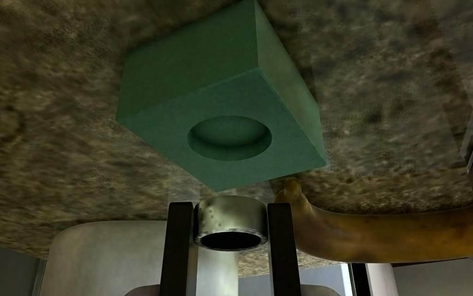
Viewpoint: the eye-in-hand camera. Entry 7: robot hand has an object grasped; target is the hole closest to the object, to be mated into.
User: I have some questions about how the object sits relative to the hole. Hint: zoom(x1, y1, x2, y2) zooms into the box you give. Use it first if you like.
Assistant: zoom(130, 90, 320, 280)
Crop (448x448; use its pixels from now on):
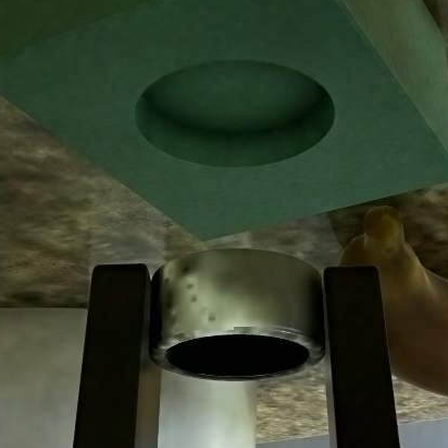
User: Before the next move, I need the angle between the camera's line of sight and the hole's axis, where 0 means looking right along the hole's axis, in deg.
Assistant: 58°
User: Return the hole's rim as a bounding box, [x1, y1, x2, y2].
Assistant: [135, 59, 335, 167]
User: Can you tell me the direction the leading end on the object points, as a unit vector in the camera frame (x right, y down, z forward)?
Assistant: [-0.01, -0.87, 0.50]
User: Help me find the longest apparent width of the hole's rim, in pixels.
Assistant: 200 px
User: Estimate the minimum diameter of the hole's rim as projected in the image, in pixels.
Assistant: 108 px
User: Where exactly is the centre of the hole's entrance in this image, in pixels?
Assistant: (235, 118)
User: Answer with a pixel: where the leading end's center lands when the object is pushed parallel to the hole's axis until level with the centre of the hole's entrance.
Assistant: (235, 134)
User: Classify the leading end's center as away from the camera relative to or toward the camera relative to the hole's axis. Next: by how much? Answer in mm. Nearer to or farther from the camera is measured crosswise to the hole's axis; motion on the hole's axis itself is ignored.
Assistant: Away, 4.5 mm
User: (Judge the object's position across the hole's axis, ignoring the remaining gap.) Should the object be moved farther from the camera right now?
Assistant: No
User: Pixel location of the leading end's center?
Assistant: (236, 280)
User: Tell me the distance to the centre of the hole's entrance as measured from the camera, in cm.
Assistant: 14.1 cm
